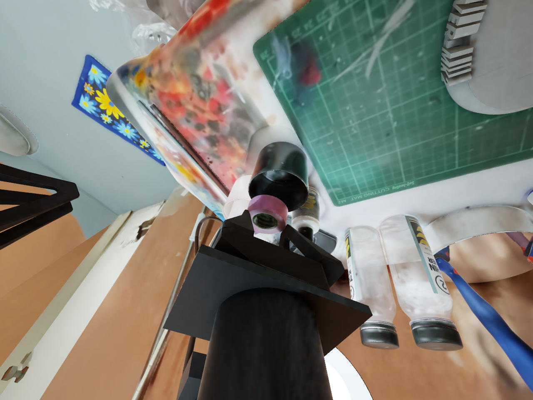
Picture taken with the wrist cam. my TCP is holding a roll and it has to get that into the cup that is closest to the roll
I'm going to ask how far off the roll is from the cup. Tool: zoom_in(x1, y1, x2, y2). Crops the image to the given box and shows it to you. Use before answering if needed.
zoom_in(220, 110, 360, 250)
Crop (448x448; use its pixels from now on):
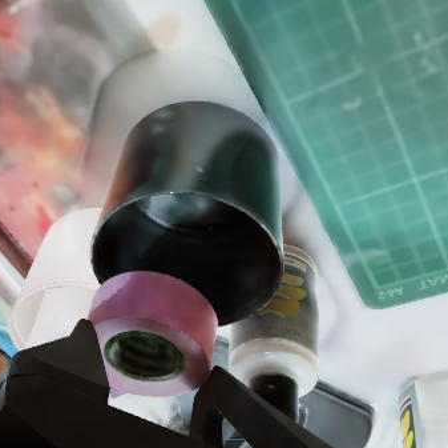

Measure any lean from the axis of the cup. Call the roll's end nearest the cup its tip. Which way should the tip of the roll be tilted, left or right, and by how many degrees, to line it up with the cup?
Left, 2 degrees

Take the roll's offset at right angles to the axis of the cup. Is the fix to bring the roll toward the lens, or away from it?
Toward the lens, 7.7 mm.

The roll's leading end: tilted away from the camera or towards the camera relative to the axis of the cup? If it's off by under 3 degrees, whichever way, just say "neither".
neither

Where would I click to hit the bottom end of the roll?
(153, 315)

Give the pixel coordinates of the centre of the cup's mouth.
(184, 267)

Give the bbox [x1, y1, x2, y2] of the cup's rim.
[93, 194, 280, 327]

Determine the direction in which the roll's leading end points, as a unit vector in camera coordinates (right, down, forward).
[0.17, -0.74, 0.66]

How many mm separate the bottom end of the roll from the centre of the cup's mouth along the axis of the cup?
16.3 mm

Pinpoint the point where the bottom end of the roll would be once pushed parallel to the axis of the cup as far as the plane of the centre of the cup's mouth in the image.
(160, 279)
